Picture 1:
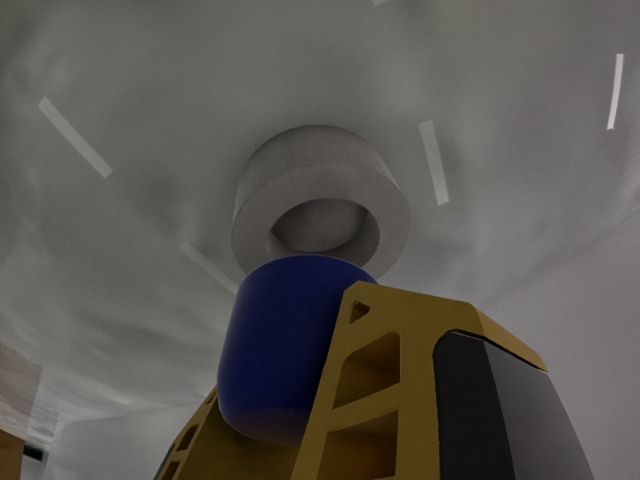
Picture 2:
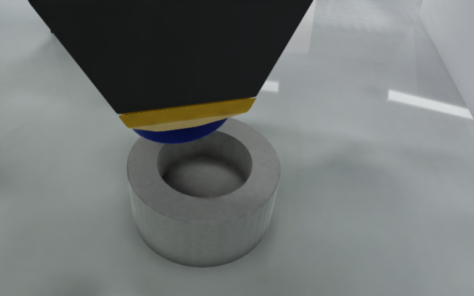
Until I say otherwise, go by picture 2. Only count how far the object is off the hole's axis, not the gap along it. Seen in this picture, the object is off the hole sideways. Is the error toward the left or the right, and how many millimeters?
Toward the left, 11.0 mm

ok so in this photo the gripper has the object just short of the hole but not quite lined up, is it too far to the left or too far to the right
too far to the left

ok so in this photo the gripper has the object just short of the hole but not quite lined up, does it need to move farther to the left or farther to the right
farther to the right

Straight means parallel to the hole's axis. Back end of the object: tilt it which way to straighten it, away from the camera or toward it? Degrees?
Away from the camera, 3°

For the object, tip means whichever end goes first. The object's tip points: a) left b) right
b

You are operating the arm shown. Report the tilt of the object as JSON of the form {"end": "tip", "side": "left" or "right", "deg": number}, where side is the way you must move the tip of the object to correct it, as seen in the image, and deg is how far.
{"end": "tip", "side": "left", "deg": 8}

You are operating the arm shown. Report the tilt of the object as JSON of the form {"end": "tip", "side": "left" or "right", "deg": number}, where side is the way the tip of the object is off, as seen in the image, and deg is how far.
{"end": "tip", "side": "right", "deg": 8}

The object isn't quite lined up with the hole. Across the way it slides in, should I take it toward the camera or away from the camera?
away

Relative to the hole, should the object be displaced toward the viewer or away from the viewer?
Away from the viewer
